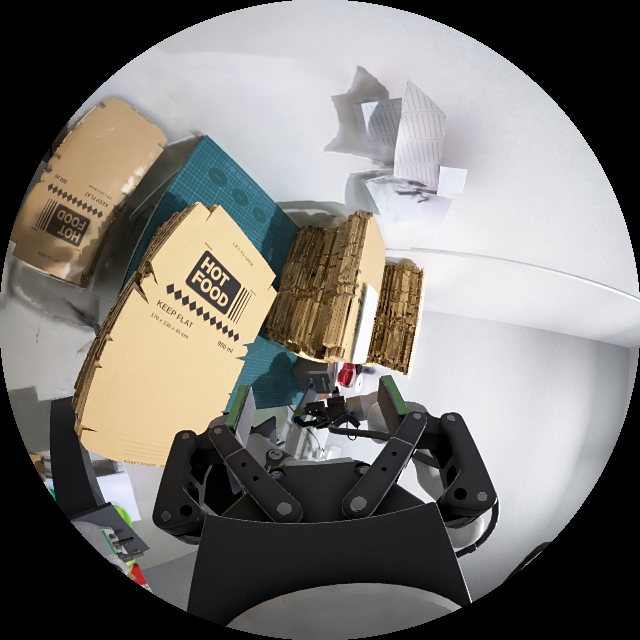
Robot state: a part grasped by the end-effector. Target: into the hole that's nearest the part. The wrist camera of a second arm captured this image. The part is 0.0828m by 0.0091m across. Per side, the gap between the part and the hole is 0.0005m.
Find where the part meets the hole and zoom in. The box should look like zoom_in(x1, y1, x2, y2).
zoom_in(240, 350, 340, 450)
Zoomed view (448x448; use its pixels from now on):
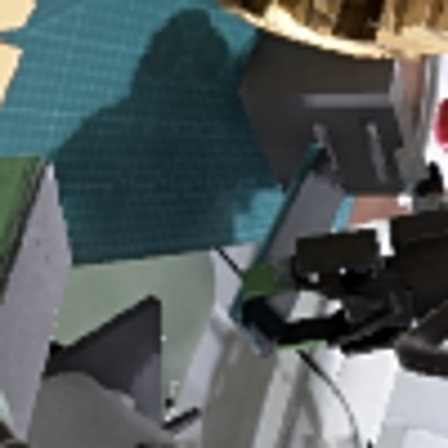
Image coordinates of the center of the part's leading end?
(330, 166)
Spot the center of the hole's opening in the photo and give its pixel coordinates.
(329, 154)
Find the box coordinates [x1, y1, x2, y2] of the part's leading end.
[315, 140, 345, 190]
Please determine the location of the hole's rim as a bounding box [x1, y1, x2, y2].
[311, 124, 345, 182]
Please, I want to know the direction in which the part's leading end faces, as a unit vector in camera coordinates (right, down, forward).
[0.36, -0.63, 0.69]
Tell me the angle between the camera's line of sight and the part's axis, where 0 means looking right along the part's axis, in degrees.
63
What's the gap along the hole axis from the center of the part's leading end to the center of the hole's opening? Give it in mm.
Can't tell exactly from this far: roughly 0 to 70 mm. A closer look would help.
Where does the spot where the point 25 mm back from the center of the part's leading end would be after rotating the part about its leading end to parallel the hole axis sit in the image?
(326, 191)
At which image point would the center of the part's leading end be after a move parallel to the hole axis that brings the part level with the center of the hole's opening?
(332, 156)
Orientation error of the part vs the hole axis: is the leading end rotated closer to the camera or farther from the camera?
closer
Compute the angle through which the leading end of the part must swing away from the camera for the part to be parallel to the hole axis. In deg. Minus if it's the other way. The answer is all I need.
5
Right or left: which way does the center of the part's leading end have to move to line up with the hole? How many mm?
Hard to tell from this view: probably between 14 mm left and 2 mm right. I'd look again from closer, or from another side.
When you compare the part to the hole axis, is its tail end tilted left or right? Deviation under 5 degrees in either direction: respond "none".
left
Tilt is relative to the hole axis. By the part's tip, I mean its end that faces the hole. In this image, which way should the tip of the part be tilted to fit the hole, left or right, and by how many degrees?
Left, 13 degrees
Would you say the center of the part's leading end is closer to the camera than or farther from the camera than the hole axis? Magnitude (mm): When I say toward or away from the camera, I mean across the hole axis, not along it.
Hard to tell from this view: somewhere between 3 mm closer and 25 mm farther. A closer look or another angle would help.
